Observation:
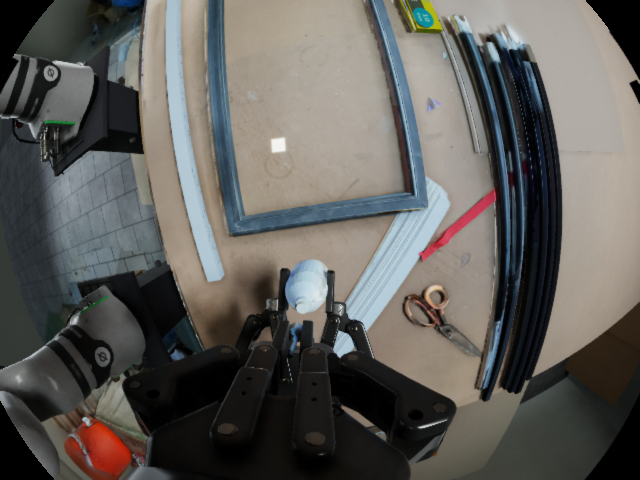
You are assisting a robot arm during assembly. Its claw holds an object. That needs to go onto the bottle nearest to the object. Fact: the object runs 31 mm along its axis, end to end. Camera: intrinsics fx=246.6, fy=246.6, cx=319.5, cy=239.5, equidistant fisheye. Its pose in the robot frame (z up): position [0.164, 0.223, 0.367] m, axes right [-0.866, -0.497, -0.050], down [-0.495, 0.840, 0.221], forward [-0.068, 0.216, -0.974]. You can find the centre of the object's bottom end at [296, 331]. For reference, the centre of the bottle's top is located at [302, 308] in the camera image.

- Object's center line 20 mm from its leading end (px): [292, 345]
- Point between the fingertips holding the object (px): [296, 334]
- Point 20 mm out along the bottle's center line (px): [298, 322]
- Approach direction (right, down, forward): [0.05, -0.22, 0.97]
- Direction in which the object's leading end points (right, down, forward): [0.03, -0.09, 1.00]
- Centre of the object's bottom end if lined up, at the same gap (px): [297, 326]
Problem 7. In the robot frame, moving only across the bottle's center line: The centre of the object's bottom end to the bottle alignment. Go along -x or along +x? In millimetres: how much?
0.9 mm +x
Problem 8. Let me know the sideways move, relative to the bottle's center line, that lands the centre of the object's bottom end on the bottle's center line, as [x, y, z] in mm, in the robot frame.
[0.9, -3.9, 0.0]
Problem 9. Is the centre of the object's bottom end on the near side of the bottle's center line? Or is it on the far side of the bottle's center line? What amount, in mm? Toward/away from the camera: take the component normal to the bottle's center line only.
3.9 mm to the far side
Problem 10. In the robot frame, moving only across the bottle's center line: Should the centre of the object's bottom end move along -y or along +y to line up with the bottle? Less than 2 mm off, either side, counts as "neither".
-y
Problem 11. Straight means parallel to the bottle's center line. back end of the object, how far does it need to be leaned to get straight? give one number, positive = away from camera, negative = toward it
+8°
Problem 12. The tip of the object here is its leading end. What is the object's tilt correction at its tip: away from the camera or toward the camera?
The tip needs 8° toward the camera.
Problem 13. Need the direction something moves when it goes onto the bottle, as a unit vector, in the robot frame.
[0.00, 0.00, -1.00]
